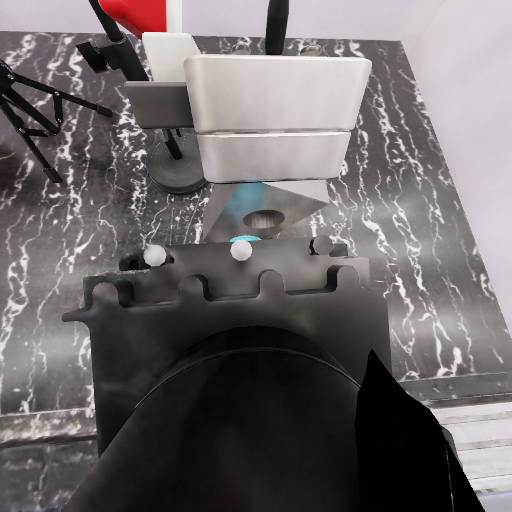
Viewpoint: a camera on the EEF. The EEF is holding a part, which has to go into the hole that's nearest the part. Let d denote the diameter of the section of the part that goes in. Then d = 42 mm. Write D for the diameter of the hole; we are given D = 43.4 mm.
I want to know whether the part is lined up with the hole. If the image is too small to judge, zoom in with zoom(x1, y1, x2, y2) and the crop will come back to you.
zoom(190, 130, 340, 280)
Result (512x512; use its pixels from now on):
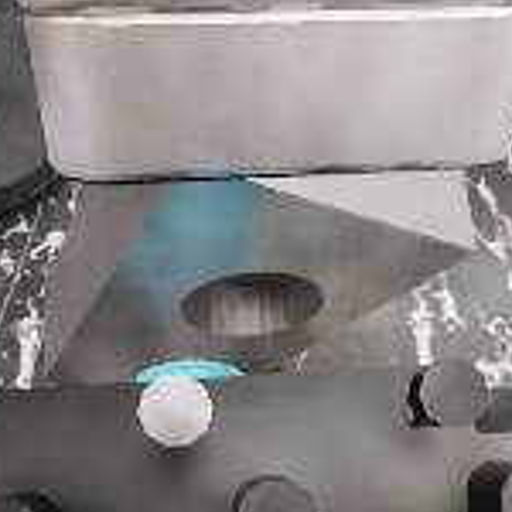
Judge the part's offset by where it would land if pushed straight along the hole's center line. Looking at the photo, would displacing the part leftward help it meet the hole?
No
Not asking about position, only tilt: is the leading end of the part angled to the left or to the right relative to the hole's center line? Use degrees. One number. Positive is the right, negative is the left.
-1
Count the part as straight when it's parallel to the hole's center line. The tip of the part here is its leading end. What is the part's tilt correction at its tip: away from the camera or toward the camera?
The tip needs 8° toward the camera.
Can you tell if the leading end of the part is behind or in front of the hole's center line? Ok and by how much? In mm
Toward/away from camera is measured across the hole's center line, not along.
Can't tell exactly from this view: probably between 4.0 mm in front and 7.0 mm behind. I'd look again from closer, or from another side.
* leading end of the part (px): (189, 382)
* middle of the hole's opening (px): (252, 307)
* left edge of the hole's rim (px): (180, 312)
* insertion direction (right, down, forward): [-0.06, -0.97, 0.22]
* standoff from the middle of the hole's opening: 21.4 mm
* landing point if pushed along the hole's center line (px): (186, 316)
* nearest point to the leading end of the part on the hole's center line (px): (257, 375)
